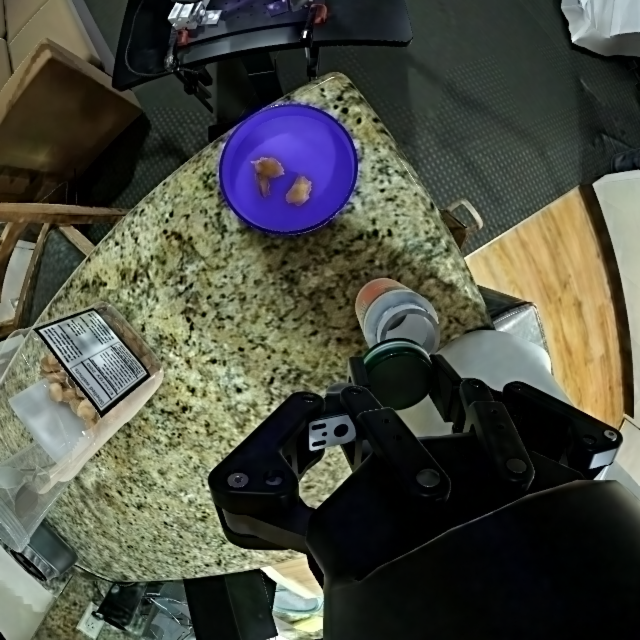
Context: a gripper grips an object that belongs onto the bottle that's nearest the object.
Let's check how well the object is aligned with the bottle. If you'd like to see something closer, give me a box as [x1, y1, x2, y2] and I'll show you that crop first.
[300, 280, 460, 440]
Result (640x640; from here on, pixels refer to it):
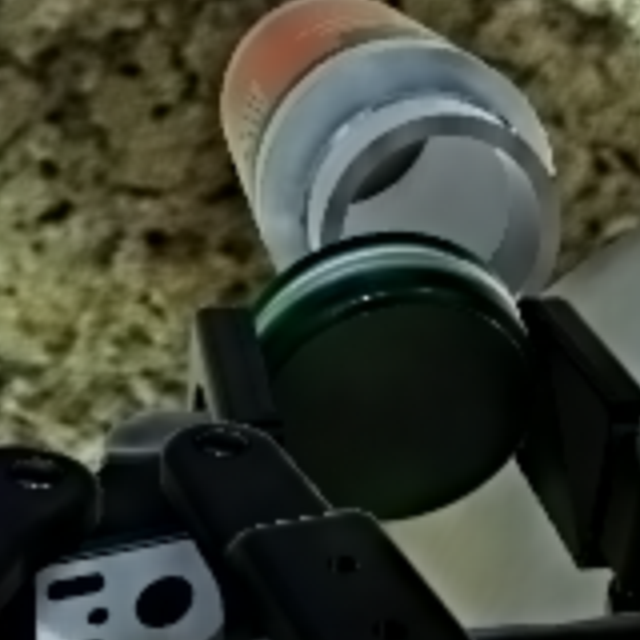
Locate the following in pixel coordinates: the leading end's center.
(377, 354)
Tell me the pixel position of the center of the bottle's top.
(443, 237)
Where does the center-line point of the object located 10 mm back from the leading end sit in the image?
(390, 399)
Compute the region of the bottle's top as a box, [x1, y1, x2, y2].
[319, 114, 562, 353]
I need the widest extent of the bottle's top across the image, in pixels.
251 px
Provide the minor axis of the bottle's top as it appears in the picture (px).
228 px
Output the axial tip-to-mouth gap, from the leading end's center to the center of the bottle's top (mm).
17.6 mm
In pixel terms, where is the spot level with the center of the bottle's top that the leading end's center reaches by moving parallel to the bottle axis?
(354, 308)
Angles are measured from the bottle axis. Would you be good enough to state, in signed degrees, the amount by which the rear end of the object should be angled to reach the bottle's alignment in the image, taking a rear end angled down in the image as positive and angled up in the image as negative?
-13.7°
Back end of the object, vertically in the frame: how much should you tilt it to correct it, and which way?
13.7°, up
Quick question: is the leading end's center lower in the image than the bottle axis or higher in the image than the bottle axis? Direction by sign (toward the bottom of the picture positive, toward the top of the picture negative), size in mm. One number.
11.1
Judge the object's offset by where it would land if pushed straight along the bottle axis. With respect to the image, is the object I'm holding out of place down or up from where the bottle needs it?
down
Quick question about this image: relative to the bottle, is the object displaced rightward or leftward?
It's displaced leftward.
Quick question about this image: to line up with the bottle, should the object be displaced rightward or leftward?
It should be displaced rightward.
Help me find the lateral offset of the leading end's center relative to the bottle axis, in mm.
17.0 mm
